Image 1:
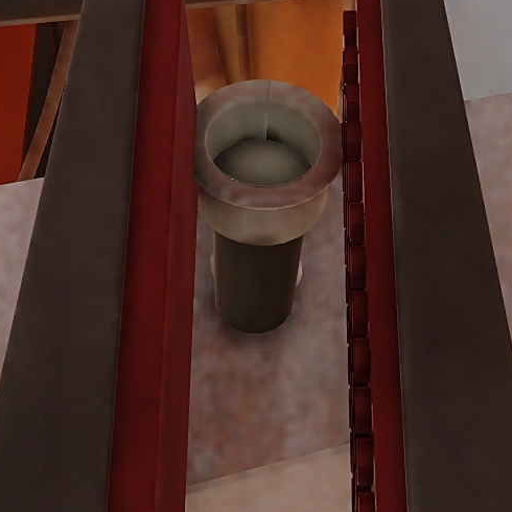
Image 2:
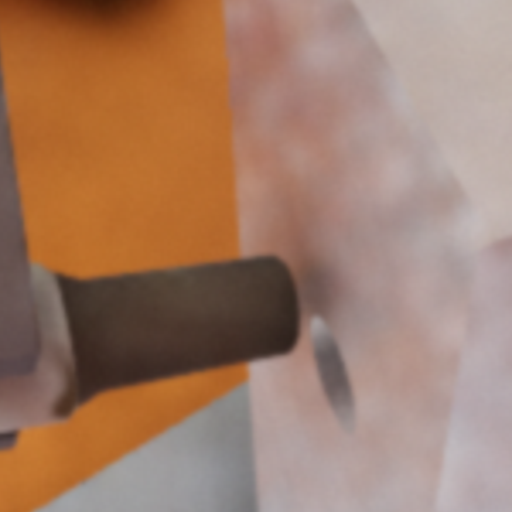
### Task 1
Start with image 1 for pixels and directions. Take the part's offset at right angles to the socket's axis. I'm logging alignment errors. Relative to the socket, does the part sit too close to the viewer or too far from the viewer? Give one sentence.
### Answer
It sits too close to the viewer.

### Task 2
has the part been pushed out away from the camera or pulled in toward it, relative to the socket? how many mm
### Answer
pulled in toward the camera, 7 mm

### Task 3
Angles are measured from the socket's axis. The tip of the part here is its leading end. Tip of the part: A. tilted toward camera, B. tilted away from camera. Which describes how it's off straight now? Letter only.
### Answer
B

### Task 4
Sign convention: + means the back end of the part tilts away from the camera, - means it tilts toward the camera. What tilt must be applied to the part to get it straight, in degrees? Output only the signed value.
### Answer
+7

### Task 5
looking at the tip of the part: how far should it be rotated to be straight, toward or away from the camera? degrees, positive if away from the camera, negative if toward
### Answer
-7°

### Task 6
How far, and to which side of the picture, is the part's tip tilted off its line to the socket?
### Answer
4° to the right
